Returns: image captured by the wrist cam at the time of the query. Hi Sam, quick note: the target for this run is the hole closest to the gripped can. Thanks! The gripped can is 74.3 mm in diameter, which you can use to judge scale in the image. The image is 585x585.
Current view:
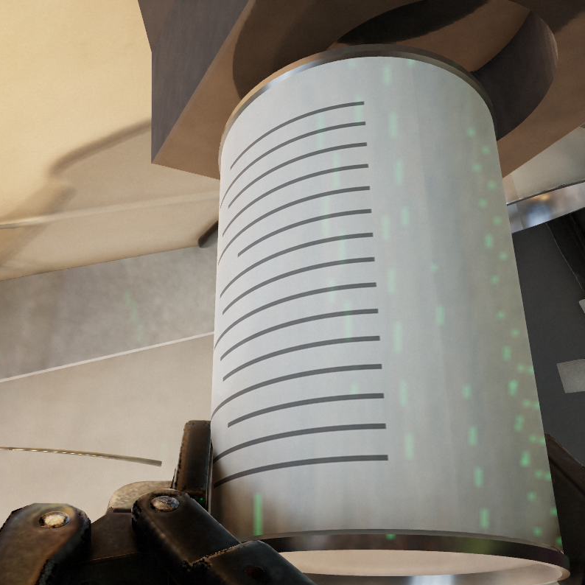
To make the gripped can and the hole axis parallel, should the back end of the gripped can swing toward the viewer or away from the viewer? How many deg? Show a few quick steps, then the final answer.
Leading end at x=351, y=156
50 mm back along its center line: x=360, y=315
If it were straight, that would be at x=368, y=323
The difference has a component of 7.9 px toward the viewer
At about 1.47 px/mm, that's 7.9 / 1.47 = 5.4 mm
Its back end leans asin(5.4 / 50) = 6° that way, so its leading end points away from the viewer
So: 6° away

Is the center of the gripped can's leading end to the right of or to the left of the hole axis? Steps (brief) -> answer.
Leading end at x=351, y=156, hole at x=418, y=101
Gap along the axis ≈ 24.1 mm
Pushed straight in, it lands at x=344, y=85
Its miss has a component of 71.8 px to the left
Scale that way ≈ 3.57 px/mm
Offset = 71.8 / 3.57 = 20.1 mm
So: left

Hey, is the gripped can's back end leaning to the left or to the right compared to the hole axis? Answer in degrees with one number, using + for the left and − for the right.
2

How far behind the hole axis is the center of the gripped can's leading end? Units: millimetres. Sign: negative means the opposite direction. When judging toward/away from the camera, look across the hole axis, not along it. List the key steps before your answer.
Leading end at x=351, y=156, hole at x=418, y=101
Gap along the axis ≈ 24.1 mm
Pushed straight in, it lands at x=344, y=85
Its miss has a component of 32.5 px toward the viewer
Scale that way ≈ 2.27 px/mm
Offset = 32.5 / 2.27 = 14.3 mm
So: -14.3
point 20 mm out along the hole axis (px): x=426, y=158
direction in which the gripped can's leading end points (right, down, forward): [0.04, -0.92, 0.39]
